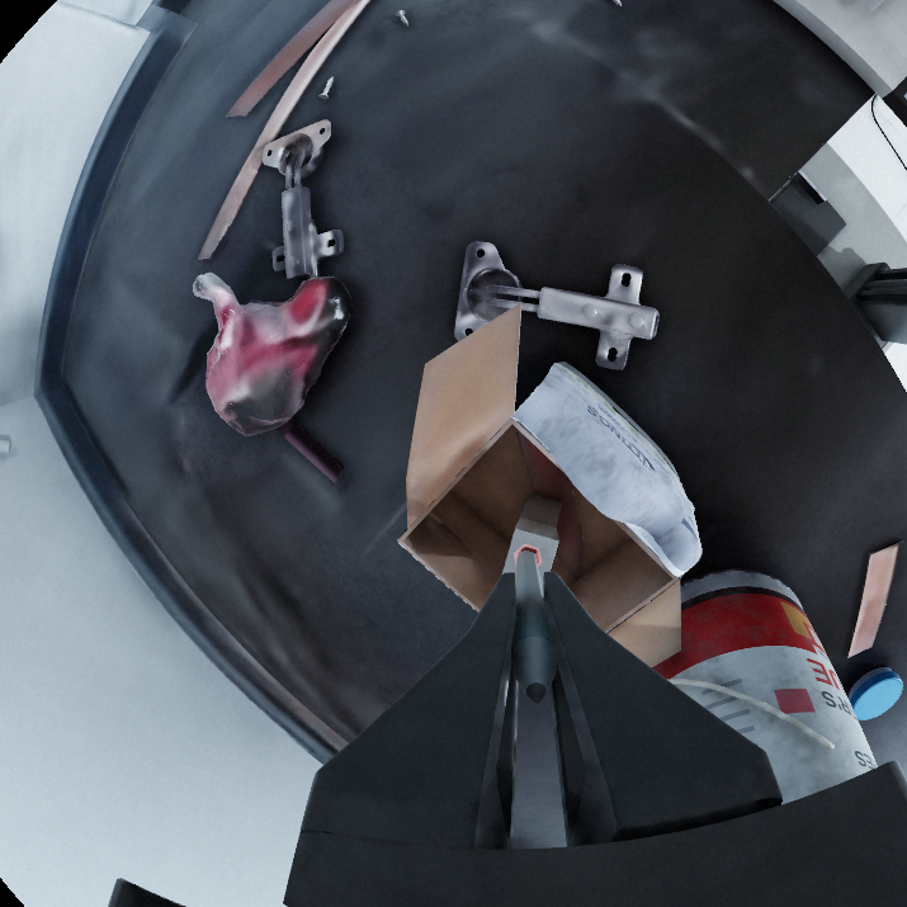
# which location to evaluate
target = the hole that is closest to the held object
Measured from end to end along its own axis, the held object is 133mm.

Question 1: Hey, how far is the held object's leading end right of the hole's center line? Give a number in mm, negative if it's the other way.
0.0
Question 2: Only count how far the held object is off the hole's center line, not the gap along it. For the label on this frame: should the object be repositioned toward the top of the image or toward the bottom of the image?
Bottom
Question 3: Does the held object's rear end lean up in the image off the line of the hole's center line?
Yes
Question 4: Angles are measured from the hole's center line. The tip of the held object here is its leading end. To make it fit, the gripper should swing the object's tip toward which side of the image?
Right
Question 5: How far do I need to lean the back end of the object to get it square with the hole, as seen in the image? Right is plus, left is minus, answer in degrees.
-3°
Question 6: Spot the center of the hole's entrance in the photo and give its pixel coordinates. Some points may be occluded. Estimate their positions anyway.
(527, 558)
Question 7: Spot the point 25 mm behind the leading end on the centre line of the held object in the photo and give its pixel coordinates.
(527, 570)
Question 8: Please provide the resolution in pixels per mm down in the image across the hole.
2.1
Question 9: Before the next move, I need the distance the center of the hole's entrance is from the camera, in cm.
21.3 cm
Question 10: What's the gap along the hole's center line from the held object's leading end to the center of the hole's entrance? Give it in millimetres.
Unclear from nearly end-on: probably 0 to 22 mm. A side view would settle it.
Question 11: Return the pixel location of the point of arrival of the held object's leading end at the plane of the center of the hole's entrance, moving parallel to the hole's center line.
(527, 553)
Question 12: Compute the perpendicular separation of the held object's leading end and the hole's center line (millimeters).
2.4
